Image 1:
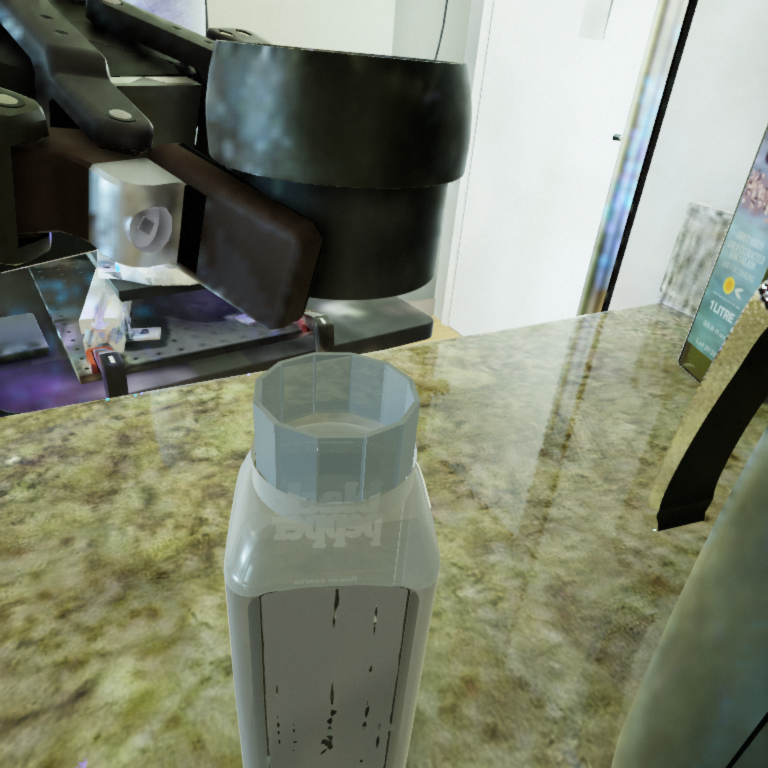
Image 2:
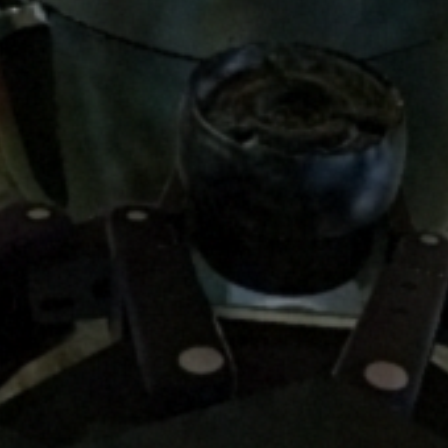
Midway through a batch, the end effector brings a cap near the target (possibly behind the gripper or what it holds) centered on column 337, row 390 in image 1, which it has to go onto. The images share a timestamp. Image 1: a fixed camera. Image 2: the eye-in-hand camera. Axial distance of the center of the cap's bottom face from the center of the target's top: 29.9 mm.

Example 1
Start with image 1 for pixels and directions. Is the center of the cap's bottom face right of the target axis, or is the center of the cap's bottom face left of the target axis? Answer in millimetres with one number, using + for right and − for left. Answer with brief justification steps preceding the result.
Leading end at [334, 262], target at [337, 390]
Gap along the axis ≈ 29.9 mm
Pushed straight on, it lands at [331, 374]
Its miss has a component of 6.5 px left
Scale that way ≈ 3.99 px/mm
Offset = 6.5 / 3.99 = 1.6 mm
Final answer: -1.6
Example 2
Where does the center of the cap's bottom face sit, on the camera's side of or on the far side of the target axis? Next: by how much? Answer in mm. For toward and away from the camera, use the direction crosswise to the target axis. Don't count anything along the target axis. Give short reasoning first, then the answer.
Image 1: leading end at [334, 262], target at [337, 390]
Image 2: leading end at [284, 234], target at [295, 297]
Let g be the gap along the axis, d the offset away from image 1's camera, and s the offset to the right in image 1
s ≈ -1.6 mm
In image 1 it looks 29.5 mm out along the axis: 0.85 g + 0.52 d = 29.5
In image 2 it looks 15.9 mm out along the axis: 0.68 g - 0.44 d + 0.59 s = 15.9
Solving: g = 29.9 mm, d = 7.9 mm
Final answer: 7.9 mm to the far side
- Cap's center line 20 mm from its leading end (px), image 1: [338, 171]
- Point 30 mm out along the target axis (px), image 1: [341, 273]
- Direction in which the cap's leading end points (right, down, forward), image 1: [-0.08, 0.86, 0.50]
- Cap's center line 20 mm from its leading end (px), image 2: [290, 173]
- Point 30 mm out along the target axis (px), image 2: [305, 222]
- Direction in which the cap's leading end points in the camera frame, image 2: [-0.13, 0.71, 0.69]
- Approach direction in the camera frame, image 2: [-0.14, 0.71, 0.69]
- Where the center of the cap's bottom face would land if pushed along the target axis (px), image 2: [275, 309]
